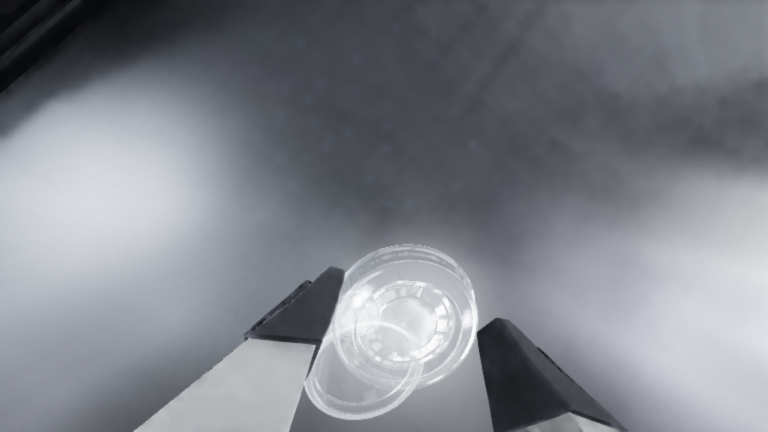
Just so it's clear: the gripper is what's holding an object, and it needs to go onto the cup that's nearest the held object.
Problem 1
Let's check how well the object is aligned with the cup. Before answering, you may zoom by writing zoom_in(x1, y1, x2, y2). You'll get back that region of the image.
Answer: zoom_in(220, 2, 650, 432)
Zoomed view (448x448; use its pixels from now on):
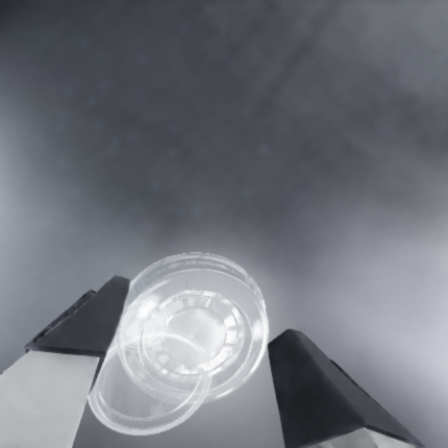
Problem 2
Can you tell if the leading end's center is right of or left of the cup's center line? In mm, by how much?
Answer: 17.0 mm right
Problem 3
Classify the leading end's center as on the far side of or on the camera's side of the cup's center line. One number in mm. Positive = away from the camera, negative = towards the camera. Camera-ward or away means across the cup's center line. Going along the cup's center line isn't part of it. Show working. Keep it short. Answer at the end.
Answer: Leading end at (191, 327), cup at (152, 386)
Gap along the axis ≈ 6.5 mm
Pushed straight on, it lands at (186, 315)
Its miss has a component of 56.6 px towards the camera
Scale that way ≈ 2.45 px/mm
Offset = 56.6 / 2.45 = 23.1 mm
Answer: -23.1
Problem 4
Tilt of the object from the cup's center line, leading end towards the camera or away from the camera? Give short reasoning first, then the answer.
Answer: Leading end at (191, 327)
10 mm back along its center line: (197, 348)
If it were straight, that would be at (201, 349)
The difference has a component of 1.9 px towards the camera
At about 3.03 px/mm, that's 1.9 / 3.03 = 0.6 mm
Its back end leans asin(0.6 / 10) = 3° that way, so its leading end points away from the camera
Answer: Away
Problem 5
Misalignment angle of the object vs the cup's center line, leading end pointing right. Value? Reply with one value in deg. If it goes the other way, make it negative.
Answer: +5
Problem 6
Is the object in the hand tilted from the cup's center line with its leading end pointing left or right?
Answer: Right
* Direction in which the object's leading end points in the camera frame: [-0.09, -0.21, 0.97]
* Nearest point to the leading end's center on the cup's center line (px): (155, 402)
